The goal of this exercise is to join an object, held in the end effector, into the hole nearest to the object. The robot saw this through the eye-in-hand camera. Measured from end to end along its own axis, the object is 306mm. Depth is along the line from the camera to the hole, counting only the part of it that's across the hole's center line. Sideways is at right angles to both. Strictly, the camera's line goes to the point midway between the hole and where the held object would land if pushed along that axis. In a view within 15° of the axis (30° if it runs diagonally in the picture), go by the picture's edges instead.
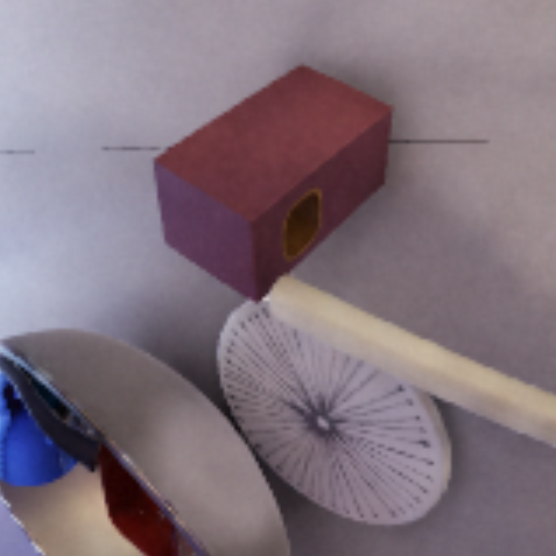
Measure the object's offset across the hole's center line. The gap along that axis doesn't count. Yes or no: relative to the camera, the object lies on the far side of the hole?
No
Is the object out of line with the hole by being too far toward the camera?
Yes
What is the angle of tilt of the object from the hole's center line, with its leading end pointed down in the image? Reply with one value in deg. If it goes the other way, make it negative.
+5
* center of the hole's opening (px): (302, 224)
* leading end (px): (277, 294)
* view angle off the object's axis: 65 deg
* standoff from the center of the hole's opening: 6.6 mm
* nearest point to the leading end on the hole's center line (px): (322, 236)
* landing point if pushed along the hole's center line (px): (257, 282)
